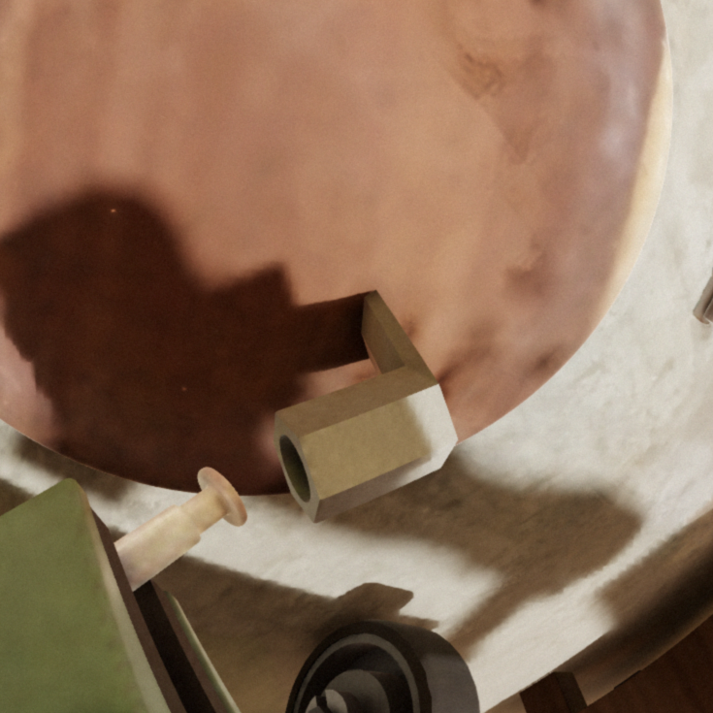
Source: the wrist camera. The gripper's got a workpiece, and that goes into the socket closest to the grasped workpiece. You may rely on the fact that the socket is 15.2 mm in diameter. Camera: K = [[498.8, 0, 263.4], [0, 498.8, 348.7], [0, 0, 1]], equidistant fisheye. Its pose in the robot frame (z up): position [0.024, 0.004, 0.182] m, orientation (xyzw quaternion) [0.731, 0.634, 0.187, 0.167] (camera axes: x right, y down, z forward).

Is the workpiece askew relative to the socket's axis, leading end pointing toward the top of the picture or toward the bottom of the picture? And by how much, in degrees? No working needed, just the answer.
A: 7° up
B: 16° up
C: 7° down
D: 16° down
B
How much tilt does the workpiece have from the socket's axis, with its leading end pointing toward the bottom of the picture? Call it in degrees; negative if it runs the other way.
-16
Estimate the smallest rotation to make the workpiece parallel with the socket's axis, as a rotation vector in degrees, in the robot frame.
[21, -1, -2]
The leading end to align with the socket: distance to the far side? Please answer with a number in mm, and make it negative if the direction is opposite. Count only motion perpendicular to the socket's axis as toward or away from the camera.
2.2
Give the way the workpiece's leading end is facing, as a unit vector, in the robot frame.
[-0.03, 0.77, -0.63]
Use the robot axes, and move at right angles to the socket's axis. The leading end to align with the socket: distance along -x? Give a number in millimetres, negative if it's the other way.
-1.5
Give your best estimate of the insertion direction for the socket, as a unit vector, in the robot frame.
[0.00, 0.95, -0.30]
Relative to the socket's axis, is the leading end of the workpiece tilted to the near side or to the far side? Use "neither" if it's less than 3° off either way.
far side
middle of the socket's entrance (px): (294, 468)
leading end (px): (226, 493)
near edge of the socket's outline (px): (303, 465)
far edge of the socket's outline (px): (286, 471)
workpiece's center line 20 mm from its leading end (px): (144, 552)
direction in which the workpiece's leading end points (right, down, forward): [0.72, -0.44, 0.53]
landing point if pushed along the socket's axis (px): (297, 468)
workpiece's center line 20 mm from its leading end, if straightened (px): (129, 525)
